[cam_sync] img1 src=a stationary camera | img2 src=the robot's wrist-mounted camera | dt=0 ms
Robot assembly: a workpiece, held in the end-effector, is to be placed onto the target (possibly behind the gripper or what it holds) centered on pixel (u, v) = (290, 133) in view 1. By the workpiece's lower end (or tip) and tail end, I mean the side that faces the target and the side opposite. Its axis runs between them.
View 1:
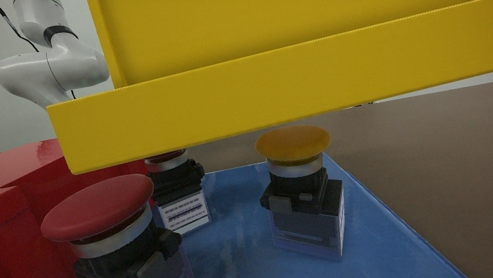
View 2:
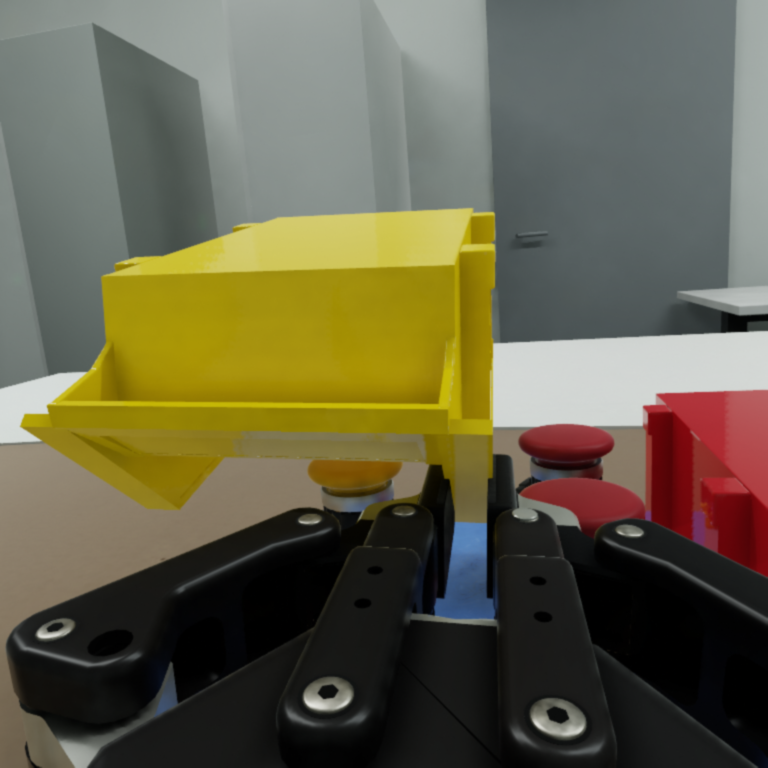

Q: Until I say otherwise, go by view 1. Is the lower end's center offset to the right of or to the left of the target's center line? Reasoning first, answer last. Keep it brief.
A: Lower end at [282, 106], target at [290, 133]
Gap along the axis ≈ 15.4 mm
Pushed straight on, it lands at [286, 135]
Its miss has a component of 4.7 px to the left
Scale that way ≈ 1.91 px/mm
Offset = 4.7 / 1.91 = 2.5 mm
Answer: Left

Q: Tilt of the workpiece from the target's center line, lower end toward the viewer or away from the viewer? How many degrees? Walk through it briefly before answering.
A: If it were straight, the workpiece would be seen about 79° from end-on
It's seen about 87° from end-on
Its tail end leans 87 - 79 = 8° away from the viewer, so its lower end points toward the viewer
Answer: 8 degrees toward

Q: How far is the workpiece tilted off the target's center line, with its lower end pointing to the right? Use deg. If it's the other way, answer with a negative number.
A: 5
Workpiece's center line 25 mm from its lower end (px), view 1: [271, 56]
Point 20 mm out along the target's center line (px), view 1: [285, 96]
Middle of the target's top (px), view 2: [354, 457]
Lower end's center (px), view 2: [357, 420]
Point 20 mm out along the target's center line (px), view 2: [349, 410]
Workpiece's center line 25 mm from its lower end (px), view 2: [353, 363]
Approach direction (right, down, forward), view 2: [0.08, 0.98, 0.19]
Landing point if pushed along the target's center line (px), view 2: [361, 456]

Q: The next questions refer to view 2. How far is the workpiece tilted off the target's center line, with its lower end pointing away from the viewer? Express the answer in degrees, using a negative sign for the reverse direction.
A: 10

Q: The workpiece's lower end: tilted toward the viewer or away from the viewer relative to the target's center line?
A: Away
